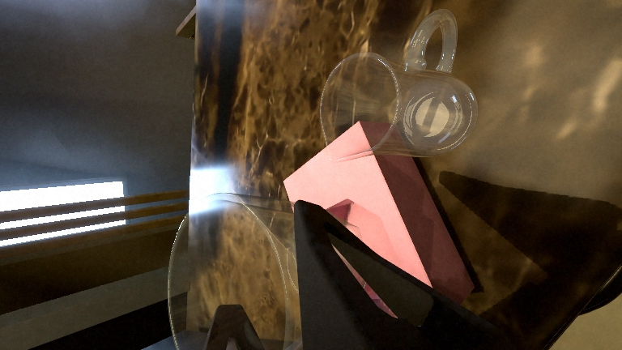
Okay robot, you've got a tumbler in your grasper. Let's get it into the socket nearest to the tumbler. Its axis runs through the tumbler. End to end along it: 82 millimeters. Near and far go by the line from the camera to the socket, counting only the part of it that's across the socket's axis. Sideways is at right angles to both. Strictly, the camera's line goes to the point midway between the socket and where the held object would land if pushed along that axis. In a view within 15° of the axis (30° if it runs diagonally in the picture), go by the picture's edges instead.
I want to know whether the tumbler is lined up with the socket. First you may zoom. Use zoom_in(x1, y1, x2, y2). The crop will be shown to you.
zoom_in(150, 20, 480, 350)
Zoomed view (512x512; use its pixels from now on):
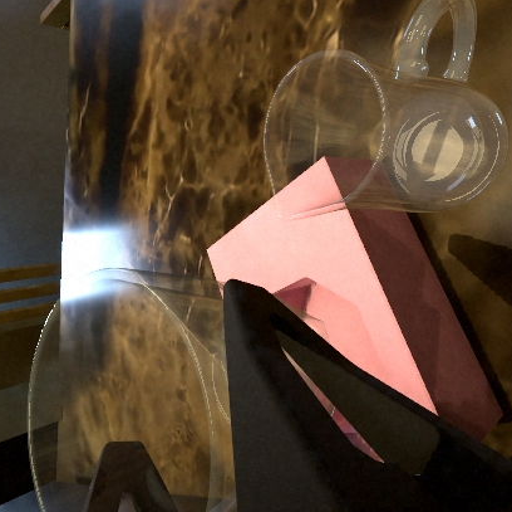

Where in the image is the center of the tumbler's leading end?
(276, 371)

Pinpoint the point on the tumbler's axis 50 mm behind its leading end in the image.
(189, 397)

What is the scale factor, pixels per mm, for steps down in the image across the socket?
2.2

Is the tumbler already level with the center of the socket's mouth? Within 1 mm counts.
no

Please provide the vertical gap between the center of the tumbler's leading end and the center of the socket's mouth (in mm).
27.3 mm

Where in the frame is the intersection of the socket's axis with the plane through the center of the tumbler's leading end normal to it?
(270, 374)

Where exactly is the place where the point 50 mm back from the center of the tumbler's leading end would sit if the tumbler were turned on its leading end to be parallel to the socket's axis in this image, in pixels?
(169, 417)

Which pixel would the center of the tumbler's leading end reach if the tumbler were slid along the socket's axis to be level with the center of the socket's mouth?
(317, 352)

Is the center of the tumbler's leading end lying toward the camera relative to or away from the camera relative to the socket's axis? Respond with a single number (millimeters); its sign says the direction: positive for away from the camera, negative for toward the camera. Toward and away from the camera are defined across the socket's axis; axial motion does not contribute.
-4.0

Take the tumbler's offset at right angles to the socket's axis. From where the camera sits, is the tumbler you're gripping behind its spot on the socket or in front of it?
In front

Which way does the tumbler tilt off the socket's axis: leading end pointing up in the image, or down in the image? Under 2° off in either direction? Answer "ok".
down

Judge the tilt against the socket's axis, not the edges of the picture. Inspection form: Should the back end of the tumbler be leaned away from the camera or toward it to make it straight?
The back end should be leaned 16° away from the camera.
